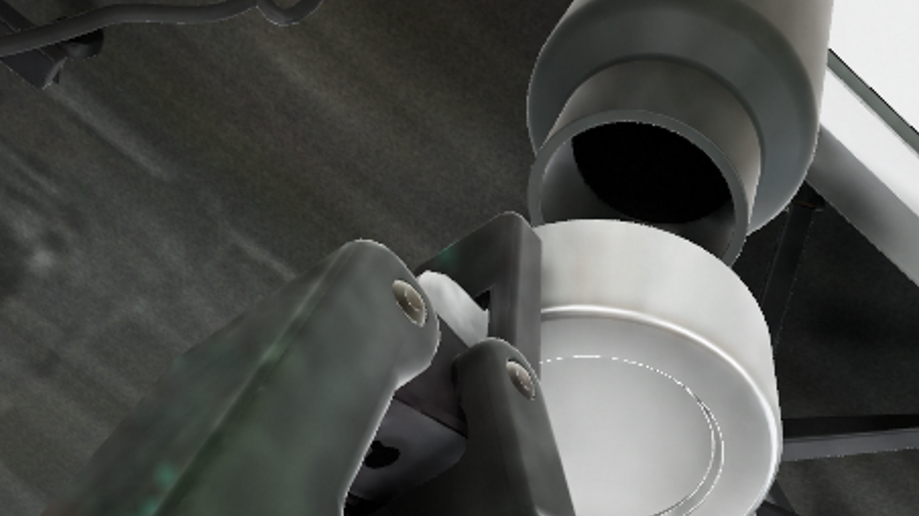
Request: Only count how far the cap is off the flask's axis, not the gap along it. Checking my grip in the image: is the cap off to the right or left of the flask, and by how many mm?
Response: Right, 2.9 mm
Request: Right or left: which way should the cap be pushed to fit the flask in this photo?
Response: It should be pushed to the left.
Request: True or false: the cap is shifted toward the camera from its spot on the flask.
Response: True
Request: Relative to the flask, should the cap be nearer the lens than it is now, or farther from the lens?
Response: Farther
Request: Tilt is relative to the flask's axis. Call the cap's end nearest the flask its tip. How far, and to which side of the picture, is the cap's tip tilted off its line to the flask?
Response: 10° to the left
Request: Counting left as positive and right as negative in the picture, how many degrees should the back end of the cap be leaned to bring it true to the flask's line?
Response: 10°
